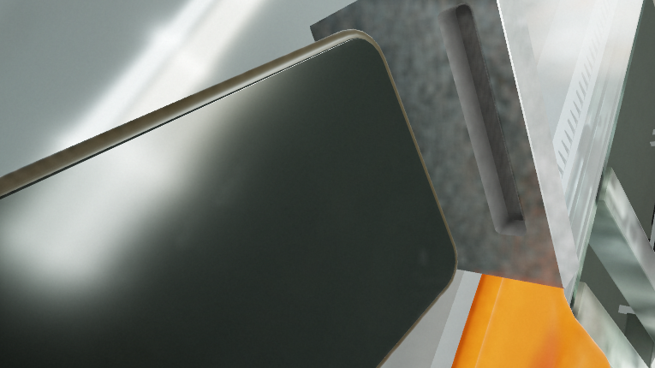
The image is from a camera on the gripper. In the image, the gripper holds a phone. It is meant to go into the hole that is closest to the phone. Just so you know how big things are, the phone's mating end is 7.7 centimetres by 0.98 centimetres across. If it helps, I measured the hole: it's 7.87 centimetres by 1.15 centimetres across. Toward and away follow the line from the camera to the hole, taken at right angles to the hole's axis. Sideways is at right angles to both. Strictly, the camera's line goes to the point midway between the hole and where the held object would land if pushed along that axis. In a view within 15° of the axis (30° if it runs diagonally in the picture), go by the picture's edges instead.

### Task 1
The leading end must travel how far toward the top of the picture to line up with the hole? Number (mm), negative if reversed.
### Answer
-6

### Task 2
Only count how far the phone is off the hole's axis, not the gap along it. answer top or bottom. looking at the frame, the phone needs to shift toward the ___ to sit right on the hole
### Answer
bottom

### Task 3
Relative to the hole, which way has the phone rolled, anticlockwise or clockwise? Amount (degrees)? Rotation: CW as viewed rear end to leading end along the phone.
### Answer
Anticlockwise, 1°

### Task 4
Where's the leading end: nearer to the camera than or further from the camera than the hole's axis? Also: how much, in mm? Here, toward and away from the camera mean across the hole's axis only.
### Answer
Further, 1 mm

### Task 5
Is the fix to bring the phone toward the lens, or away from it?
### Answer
Toward the lens, 1 mm.

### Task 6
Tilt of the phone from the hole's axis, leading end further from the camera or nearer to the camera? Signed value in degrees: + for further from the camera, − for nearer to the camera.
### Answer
-2
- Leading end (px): (412, 157)
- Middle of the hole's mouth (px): (484, 130)
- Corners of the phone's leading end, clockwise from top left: (357, 48), (381, 37), (462, 256), (437, 253)
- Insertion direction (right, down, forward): [0.70, -0.44, 0.56]
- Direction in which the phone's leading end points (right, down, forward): [0.70, -0.49, 0.53]
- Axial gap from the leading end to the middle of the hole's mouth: 32 mm
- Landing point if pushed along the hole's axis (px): (470, 118)
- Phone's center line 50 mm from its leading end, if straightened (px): (275, 252)
